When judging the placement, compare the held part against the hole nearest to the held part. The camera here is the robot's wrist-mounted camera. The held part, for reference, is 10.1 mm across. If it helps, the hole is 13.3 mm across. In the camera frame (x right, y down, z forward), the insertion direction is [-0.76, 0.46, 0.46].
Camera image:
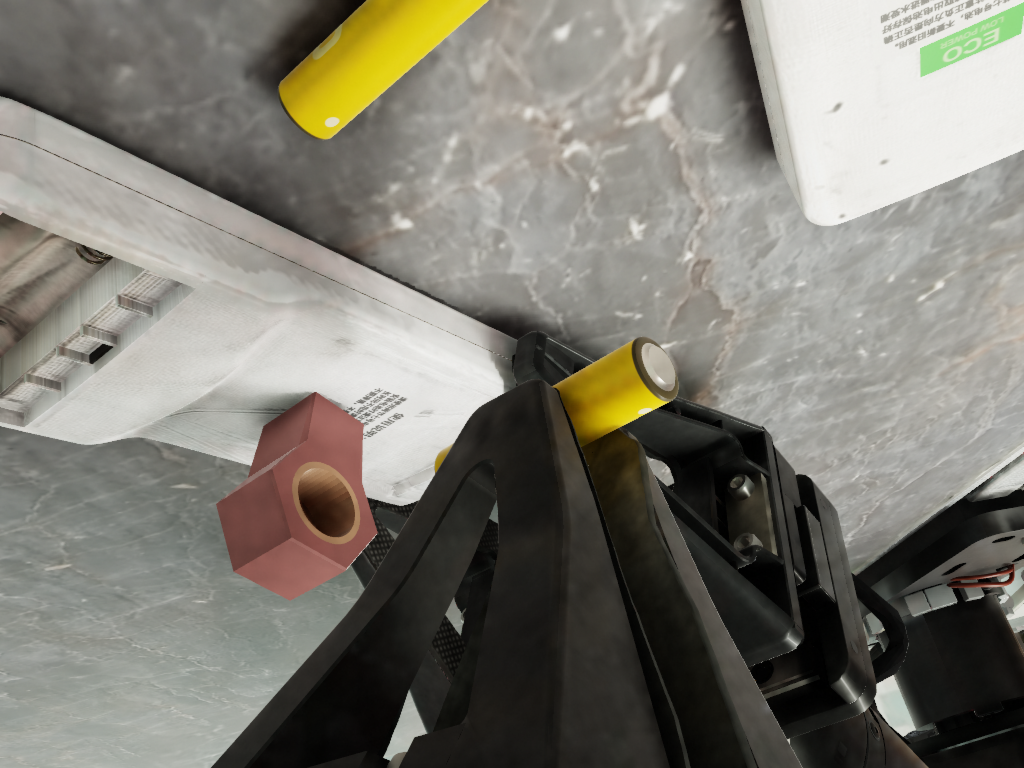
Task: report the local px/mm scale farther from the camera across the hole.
3.7
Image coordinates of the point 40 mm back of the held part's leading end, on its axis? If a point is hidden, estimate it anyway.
[642, 375]
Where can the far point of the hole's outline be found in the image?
[348, 491]
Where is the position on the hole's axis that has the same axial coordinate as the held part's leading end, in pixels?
[430, 440]
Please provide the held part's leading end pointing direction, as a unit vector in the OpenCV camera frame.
[-0.71, 0.42, 0.56]
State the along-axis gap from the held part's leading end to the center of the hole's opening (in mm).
25 mm
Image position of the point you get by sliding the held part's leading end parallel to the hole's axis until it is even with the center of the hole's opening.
[346, 538]
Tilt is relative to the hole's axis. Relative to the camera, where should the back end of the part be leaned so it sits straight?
Away from the camera
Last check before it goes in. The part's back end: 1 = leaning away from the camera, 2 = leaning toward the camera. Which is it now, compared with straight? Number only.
2
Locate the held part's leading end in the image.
[451, 479]
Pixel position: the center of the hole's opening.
[327, 502]
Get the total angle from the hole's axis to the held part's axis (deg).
7°
